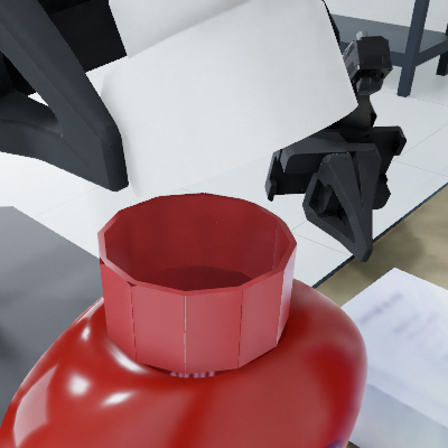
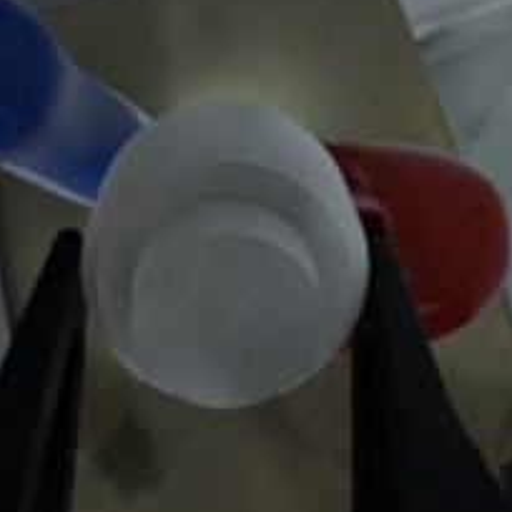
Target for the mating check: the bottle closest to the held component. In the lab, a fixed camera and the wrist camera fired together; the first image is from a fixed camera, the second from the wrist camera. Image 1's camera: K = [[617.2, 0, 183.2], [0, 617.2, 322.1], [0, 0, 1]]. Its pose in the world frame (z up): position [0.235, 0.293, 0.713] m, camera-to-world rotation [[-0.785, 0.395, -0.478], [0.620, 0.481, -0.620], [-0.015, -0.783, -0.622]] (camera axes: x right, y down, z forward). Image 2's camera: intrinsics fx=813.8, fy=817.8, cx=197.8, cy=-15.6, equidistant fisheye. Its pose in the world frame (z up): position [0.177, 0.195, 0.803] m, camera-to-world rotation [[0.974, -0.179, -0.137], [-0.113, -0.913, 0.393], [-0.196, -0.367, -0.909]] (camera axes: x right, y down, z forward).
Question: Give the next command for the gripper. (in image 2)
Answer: Tilt the held component's back end 9 degrees to the left and 27 degrees toward the top of the picture, pivoting on its leading end. Move the held component 10.5 mm to the right. Then push it straight on.
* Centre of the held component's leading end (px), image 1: (241, 150)
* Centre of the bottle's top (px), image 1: (195, 237)
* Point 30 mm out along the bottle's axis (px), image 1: (194, 88)
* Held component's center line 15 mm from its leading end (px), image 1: (213, 74)
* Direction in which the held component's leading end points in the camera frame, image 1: [0.38, 0.87, 0.31]
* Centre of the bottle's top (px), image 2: (292, 239)
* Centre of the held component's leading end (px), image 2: (223, 233)
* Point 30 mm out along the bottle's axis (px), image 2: (276, 226)
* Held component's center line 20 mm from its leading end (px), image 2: (224, 283)
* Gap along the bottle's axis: 16.2 mm
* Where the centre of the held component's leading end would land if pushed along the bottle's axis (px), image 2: (237, 240)
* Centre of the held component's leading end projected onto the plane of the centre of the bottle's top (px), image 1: (237, 223)
